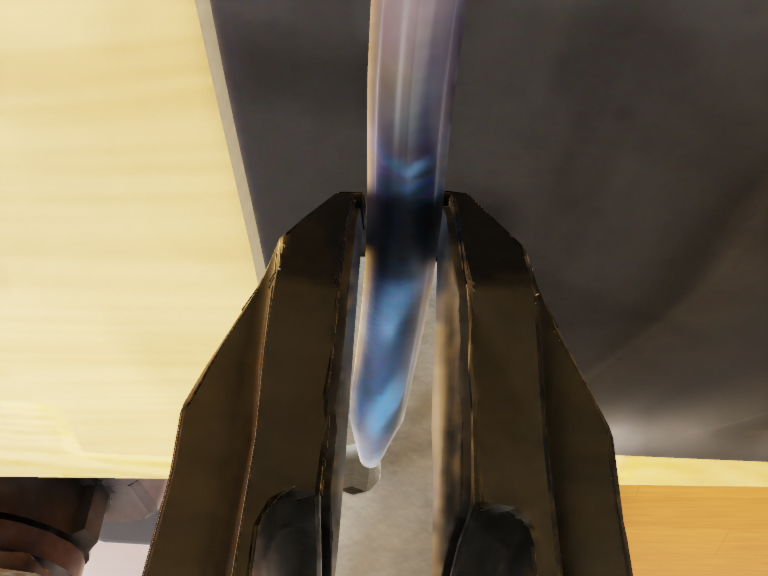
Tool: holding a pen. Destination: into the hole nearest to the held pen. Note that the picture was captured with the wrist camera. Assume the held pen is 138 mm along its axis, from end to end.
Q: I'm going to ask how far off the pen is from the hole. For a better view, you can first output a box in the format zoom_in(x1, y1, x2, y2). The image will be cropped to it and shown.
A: zoom_in(300, 330, 470, 500)
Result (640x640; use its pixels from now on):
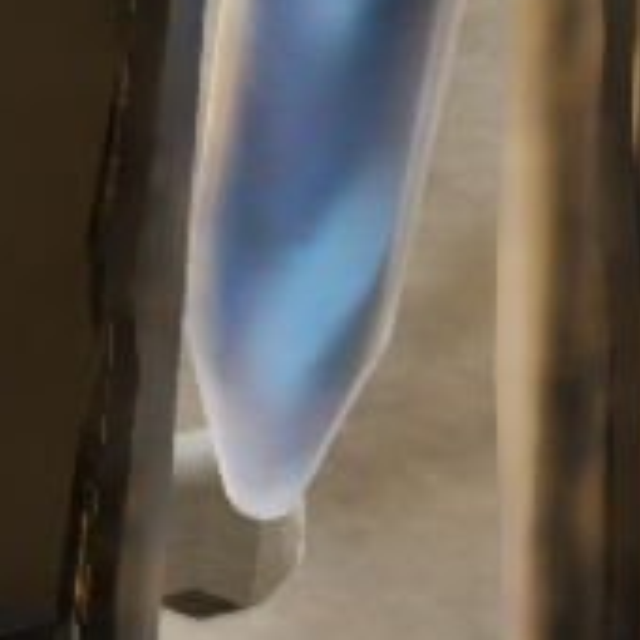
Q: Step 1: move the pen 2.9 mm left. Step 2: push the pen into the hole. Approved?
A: Yes. It's already straight, so go ahead.
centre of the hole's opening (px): x=204, y=522
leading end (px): x=264, y=484
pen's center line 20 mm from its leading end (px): x=283, y=298
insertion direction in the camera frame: [-0.06, 0.59, 0.80]
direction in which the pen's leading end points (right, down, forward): [-0.06, 0.59, 0.80]
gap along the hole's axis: 4.3 mm
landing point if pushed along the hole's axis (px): x=260, y=520
